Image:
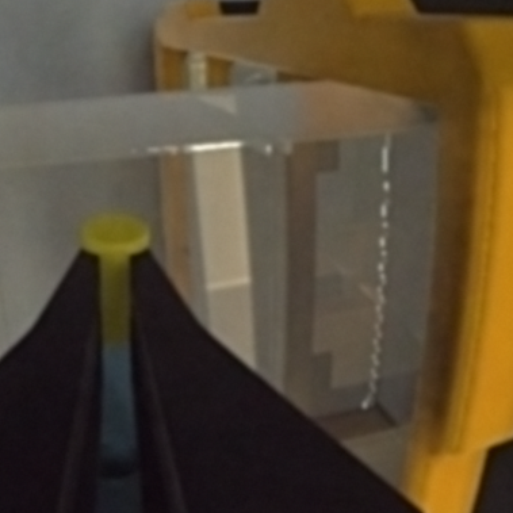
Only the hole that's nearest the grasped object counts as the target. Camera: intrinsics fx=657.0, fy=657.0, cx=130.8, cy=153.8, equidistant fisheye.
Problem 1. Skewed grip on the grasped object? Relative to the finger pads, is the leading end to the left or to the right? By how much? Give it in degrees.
Left, 2°

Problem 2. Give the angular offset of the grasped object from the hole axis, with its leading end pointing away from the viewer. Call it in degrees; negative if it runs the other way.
10

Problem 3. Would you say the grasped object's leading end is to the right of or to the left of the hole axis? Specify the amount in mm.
Right, 1 mm

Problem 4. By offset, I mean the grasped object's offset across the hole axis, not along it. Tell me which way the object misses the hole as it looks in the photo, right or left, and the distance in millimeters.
Right, 1 millimeter

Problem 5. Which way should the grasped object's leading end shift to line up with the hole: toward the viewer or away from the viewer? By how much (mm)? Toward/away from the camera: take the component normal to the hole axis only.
Toward, 6 mm

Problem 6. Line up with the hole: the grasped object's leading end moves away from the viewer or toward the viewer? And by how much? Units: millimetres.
Toward, 6 mm
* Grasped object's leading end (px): (112, 340)
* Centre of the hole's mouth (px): (112, 460)
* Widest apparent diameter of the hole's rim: 60 px
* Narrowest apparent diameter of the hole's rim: 36 px
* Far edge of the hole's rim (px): (111, 443)
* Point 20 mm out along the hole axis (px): (106, 375)
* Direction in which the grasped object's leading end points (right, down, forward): [-0.03, 0.93, 0.37]
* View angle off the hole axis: 52°
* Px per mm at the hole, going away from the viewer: 3.1
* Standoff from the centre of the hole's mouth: 24 mm
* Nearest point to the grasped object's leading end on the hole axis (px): (105, 355)
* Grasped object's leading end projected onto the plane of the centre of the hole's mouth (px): (118, 443)
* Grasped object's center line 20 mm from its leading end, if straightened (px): (106, 240)
